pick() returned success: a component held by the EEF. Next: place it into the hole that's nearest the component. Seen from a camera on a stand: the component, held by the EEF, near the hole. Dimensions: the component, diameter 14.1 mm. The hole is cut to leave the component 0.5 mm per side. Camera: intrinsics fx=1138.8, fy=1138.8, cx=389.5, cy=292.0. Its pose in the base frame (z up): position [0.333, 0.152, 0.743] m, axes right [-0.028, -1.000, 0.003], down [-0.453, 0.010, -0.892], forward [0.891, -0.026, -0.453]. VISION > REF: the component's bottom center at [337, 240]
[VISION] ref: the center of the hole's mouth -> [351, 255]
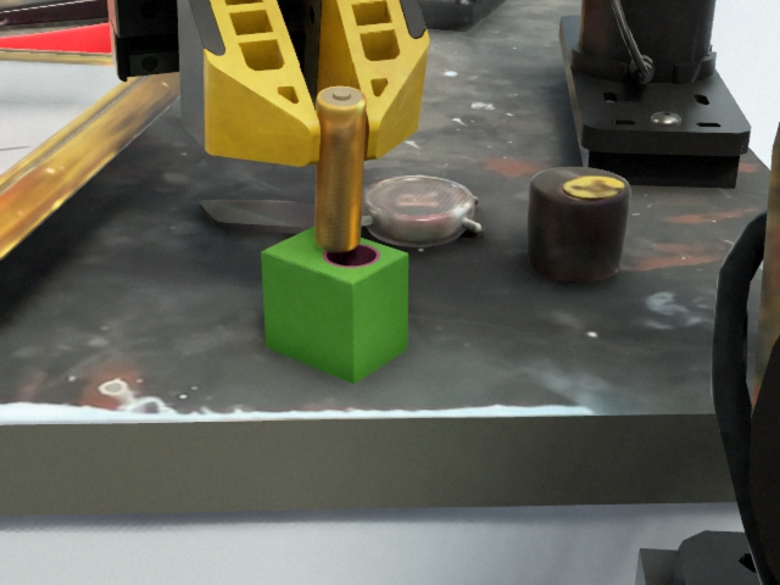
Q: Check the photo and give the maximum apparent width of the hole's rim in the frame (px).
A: 50 px

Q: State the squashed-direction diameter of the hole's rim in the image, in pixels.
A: 21 px

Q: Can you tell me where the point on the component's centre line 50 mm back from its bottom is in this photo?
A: [341, 93]

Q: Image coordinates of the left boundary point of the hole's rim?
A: [326, 255]

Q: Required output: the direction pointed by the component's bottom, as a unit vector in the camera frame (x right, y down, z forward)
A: [-0.05, 0.80, 0.60]

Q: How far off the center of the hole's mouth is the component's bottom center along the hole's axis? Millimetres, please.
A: 2.0 mm

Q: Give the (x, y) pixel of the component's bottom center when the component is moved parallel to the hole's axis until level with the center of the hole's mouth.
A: [337, 246]

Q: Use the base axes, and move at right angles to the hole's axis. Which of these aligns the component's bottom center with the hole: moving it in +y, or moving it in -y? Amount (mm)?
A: -y, 4.2 mm

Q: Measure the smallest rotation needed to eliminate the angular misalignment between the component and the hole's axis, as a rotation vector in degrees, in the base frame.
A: [-2, 10, 0]

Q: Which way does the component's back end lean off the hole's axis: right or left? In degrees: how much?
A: right, 2 degrees

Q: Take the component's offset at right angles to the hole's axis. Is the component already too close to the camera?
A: No

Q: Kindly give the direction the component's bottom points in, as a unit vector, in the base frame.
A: [0.17, 0.04, -0.98]

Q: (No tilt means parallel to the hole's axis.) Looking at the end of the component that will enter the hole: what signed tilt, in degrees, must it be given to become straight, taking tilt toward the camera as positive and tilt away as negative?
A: 10°
